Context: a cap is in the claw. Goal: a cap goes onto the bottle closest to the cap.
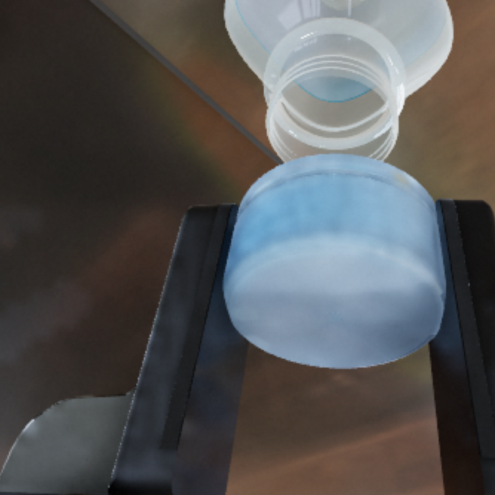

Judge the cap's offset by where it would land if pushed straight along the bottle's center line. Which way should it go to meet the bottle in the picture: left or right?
Left
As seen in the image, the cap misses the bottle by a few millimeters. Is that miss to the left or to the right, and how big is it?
To the right, 2 mm
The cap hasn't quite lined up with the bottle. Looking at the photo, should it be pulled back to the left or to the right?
It should be pulled back to the left.
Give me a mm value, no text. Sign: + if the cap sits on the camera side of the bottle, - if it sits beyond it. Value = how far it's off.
3
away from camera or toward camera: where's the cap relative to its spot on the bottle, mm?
toward camera, 3 mm
